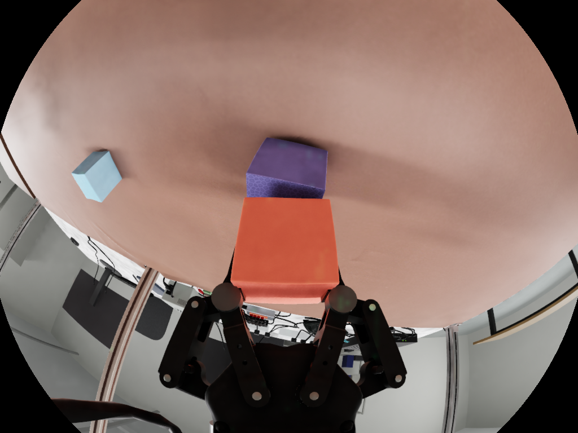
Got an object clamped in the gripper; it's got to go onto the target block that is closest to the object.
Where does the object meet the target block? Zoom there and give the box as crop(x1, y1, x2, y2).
crop(180, 150, 370, 340)
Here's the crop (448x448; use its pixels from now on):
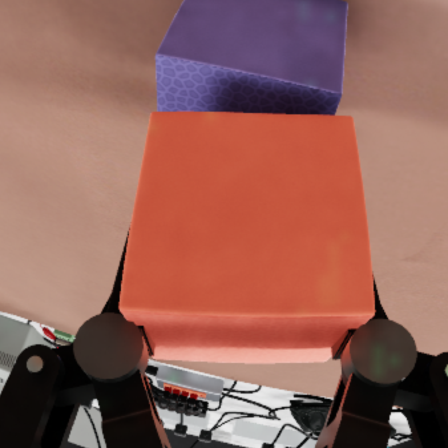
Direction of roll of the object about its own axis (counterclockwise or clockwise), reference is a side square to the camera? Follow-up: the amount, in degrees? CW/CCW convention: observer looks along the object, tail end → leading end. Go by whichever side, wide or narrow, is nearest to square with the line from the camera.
2.5 deg clockwise
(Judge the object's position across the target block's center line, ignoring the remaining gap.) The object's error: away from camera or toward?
Away from the camera.
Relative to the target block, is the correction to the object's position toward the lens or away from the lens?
Toward the lens
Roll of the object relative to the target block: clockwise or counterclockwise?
Counterclockwise
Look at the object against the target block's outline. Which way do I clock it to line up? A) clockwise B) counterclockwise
A
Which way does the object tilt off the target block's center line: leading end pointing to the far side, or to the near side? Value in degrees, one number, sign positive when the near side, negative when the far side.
5.2
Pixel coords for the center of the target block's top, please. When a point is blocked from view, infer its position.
[237, 139]
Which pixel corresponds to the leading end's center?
[246, 168]
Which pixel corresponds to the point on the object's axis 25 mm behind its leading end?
[245, 234]
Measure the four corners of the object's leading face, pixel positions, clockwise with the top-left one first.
[148, 107], [353, 115], [318, 212], [166, 207]
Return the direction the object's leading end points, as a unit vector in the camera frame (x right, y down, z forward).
[0.00, -0.82, 0.57]
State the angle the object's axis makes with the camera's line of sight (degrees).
56.8
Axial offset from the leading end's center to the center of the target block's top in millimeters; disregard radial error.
10 mm
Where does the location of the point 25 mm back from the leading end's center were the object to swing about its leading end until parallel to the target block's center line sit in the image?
[230, 228]
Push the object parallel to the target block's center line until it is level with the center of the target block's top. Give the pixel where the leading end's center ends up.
[252, 147]
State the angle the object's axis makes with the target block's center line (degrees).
13.0
